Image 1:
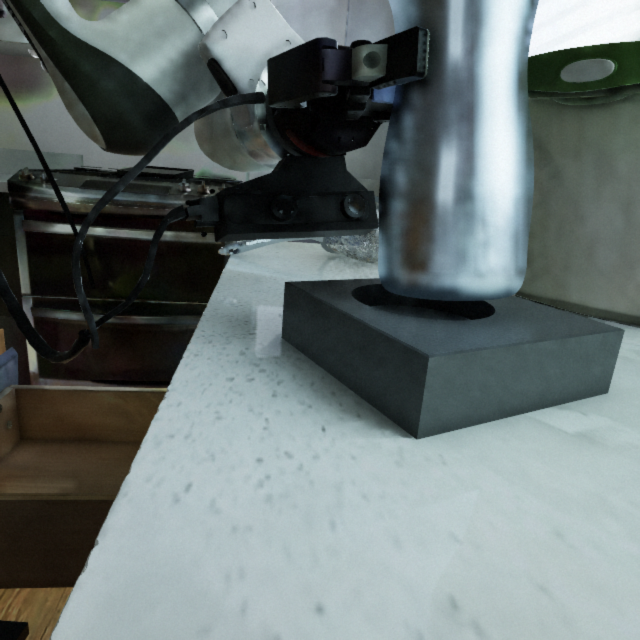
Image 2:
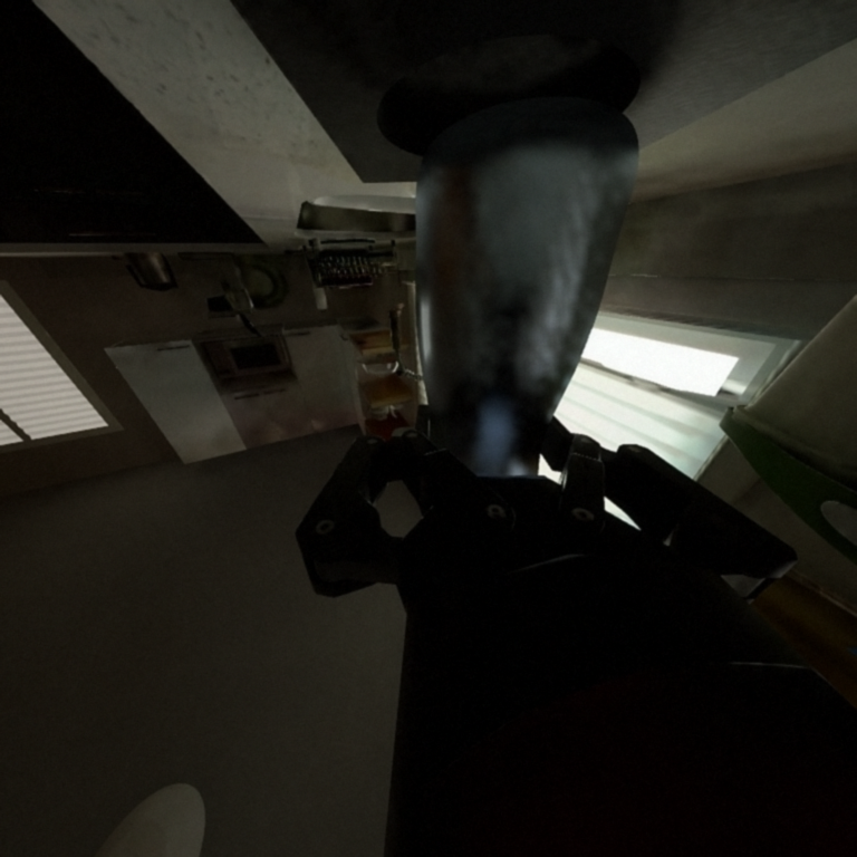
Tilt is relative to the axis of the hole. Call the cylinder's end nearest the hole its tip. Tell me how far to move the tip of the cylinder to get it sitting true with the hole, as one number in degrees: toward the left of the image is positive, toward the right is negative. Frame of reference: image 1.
6°
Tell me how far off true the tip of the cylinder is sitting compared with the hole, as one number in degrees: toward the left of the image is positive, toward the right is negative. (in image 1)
-6°
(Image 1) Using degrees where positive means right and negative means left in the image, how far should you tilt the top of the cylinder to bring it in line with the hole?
6°
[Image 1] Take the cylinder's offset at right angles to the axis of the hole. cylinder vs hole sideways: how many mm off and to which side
14.3 mm, right
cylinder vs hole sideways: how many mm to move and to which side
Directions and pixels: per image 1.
14.3 mm, left
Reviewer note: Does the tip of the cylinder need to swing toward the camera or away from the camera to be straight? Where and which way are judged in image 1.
The tip needs to swing 2° away from the camera.
